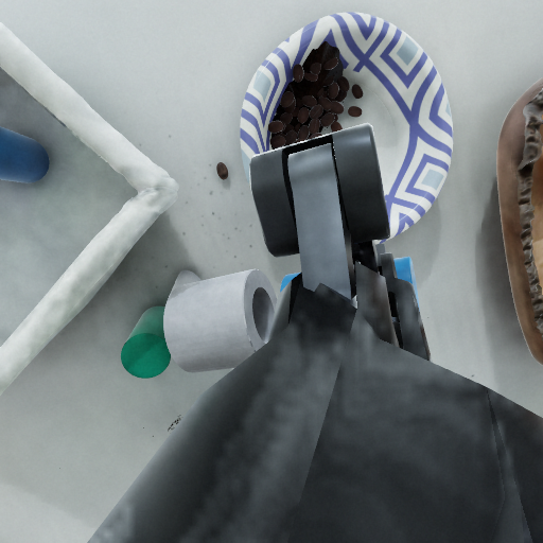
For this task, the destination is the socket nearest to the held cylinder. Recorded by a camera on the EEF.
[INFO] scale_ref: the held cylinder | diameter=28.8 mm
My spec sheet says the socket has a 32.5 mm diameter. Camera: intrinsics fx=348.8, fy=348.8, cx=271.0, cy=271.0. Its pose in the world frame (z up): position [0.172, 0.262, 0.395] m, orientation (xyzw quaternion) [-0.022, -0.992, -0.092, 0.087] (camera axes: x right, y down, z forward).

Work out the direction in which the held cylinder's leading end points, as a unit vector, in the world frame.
[0.82, 0.19, -0.54]
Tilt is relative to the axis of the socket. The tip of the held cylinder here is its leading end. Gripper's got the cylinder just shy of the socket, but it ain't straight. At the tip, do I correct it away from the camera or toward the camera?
Toward
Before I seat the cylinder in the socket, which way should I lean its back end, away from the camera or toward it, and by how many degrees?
Away from the camera, by 5 degrees.
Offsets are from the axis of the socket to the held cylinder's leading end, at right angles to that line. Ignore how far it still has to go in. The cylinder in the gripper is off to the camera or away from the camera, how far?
To the camera, 11.7 mm.
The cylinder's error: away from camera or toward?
Toward the camera.
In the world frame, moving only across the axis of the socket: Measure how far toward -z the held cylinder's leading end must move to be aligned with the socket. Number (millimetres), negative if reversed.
8.3
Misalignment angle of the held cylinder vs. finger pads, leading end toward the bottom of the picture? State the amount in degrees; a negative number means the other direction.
1
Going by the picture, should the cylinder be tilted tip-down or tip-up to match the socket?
tip-down
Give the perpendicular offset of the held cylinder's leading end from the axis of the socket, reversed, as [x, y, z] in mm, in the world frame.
[-6.2, 7.0, -8.3]
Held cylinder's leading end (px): [291, 301]
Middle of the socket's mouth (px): [264, 315]
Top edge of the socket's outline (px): [260, 287]
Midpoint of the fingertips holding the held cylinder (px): [369, 284]
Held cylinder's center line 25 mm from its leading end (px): [338, 296]
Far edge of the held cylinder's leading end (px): [301, 300]
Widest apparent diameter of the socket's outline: 58 px
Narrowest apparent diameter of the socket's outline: 21 px
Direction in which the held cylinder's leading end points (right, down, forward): [-0.90, 0.14, 0.42]
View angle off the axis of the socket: 68°
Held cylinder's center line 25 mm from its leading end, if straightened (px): [338, 293]
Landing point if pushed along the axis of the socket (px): [255, 308]
